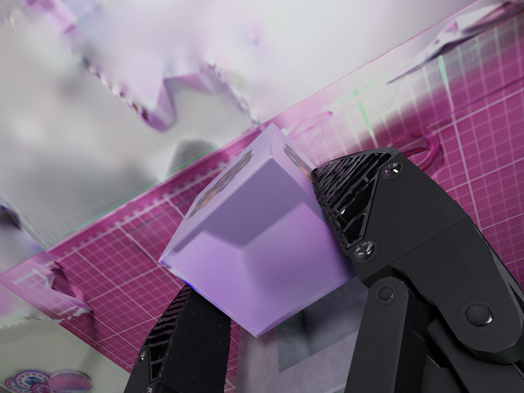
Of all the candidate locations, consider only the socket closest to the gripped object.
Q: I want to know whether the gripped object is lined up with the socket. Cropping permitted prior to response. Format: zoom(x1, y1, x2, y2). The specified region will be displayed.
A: zoom(170, 103, 460, 393)
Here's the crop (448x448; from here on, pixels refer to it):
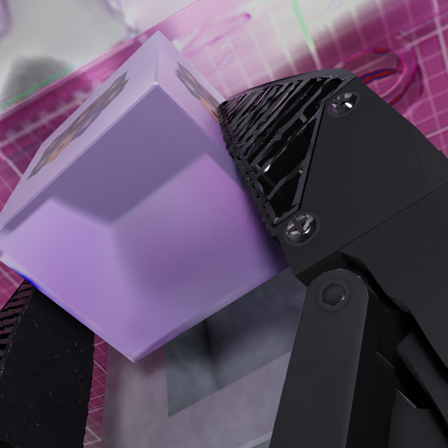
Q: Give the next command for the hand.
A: Tilt the gripped object's back end 3.5° towards the camera, pivoting on its leading end. Shift the gripped object 2.4 mm down in the image and 4.7 mm towards the camera. Then slide it straight in.
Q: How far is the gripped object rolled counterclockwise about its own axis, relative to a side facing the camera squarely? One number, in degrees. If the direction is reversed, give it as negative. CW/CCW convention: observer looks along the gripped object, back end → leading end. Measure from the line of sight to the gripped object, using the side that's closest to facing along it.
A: -23.7
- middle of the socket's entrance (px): (238,273)
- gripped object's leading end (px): (209,240)
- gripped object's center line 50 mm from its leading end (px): (105,146)
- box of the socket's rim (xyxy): [160, 160, 379, 417]
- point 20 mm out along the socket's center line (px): (200,242)
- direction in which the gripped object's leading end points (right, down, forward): [0.70, 0.66, 0.28]
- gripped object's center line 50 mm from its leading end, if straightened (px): (103,152)
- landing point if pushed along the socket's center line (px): (235,262)
